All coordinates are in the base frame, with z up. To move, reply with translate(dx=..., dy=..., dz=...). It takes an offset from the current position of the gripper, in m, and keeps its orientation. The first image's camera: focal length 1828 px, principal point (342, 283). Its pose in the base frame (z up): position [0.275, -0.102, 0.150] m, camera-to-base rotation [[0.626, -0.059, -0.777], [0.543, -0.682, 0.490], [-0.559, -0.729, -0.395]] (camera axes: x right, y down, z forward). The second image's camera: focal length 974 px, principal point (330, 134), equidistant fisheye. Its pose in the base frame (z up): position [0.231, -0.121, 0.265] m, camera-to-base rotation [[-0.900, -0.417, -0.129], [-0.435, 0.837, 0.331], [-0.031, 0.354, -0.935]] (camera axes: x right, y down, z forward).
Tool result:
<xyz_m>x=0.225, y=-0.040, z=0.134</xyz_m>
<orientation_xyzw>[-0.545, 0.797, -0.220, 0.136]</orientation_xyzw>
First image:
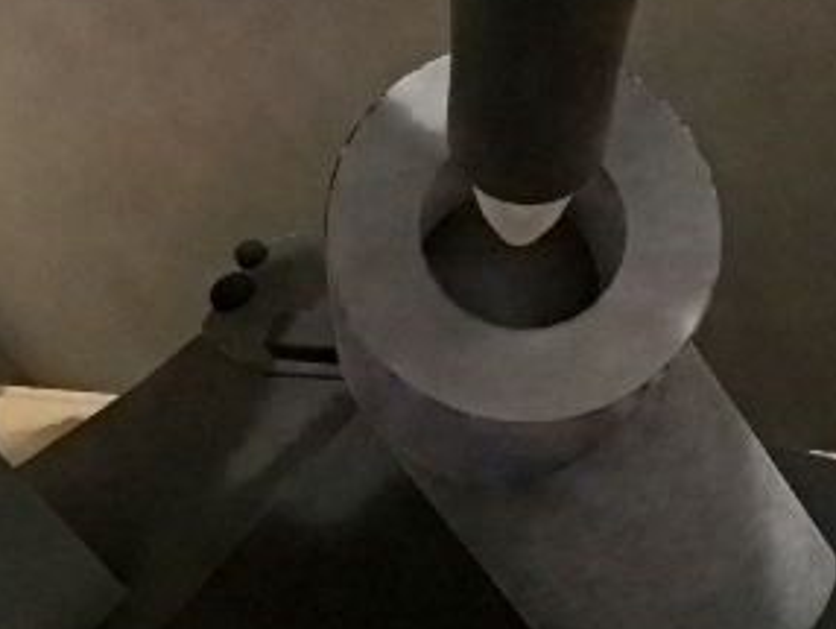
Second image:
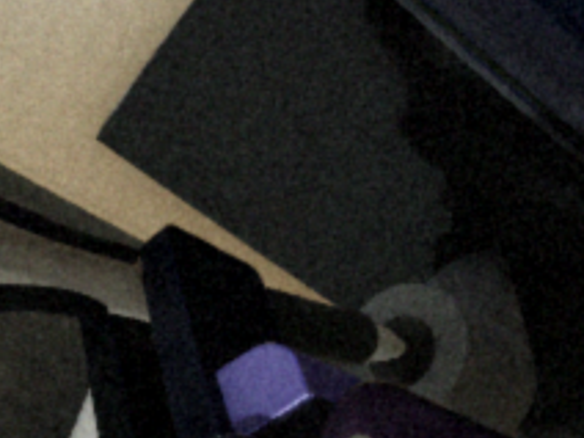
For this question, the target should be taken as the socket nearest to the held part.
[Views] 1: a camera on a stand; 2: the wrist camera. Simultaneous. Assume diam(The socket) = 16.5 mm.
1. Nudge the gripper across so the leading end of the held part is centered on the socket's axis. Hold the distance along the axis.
translate(dx=0.000, dy=0.000, dz=0.000)
